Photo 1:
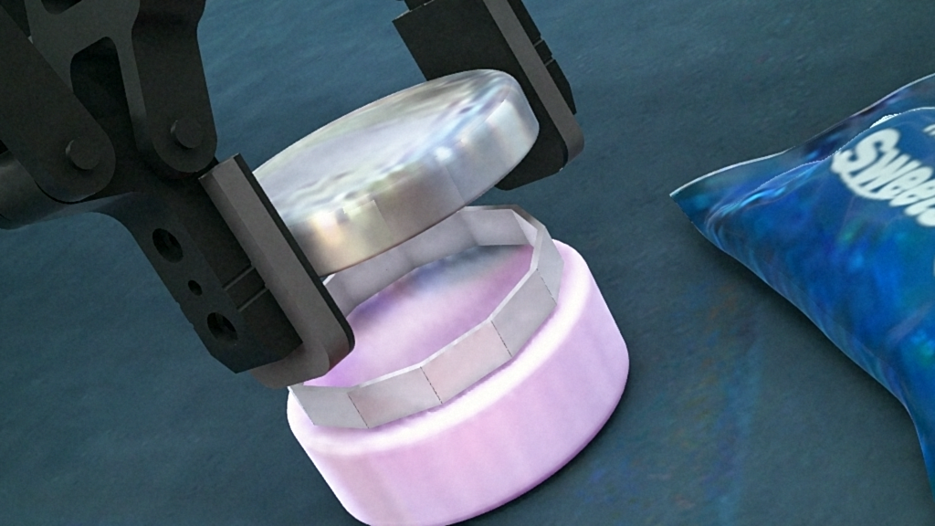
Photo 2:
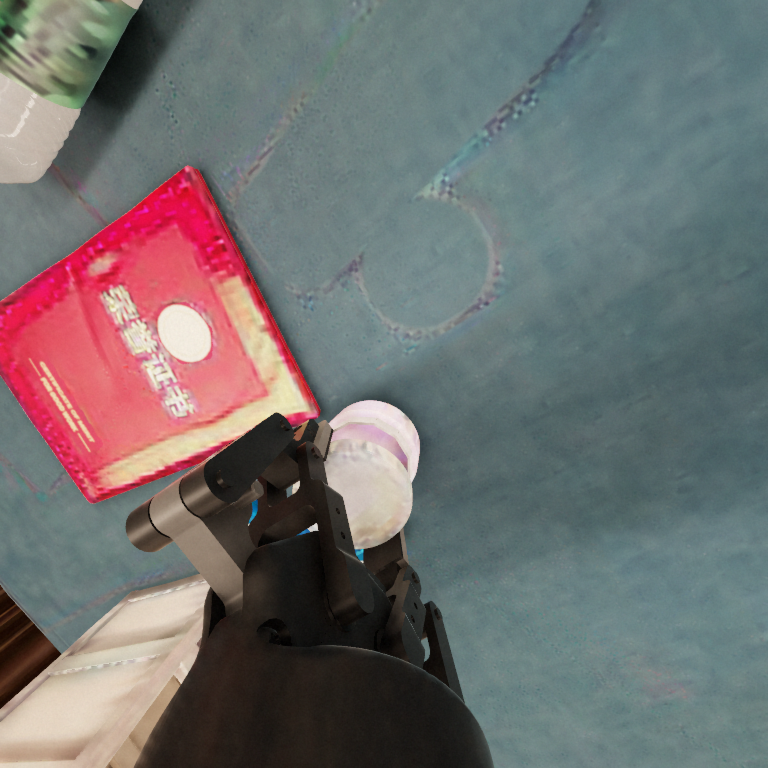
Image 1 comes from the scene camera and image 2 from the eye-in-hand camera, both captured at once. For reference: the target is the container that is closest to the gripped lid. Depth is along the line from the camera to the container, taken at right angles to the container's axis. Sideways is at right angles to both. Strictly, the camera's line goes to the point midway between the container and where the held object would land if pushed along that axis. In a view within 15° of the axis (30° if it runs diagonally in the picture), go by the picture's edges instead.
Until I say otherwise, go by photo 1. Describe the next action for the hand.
Tilt the gripped lid's back end 2° to the left and 8° nearer to the camera, pivoting on its leading end. Shift the gripped lid 4.2 mm to the left. Then guide it straight on.
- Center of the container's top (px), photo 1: [408, 294]
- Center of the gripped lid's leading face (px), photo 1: [382, 202]
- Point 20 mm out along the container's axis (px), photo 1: [355, 204]
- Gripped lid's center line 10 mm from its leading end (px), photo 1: [356, 152]
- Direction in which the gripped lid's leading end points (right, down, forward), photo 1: [0.44, 0.85, 0.29]
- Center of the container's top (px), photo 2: [363, 466]
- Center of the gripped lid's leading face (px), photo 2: [353, 490]
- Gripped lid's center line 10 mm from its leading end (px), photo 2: [350, 502]
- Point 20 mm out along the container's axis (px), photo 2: [353, 485]
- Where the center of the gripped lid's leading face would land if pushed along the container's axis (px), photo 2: [362, 472]
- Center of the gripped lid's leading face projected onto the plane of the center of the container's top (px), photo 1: [429, 283]
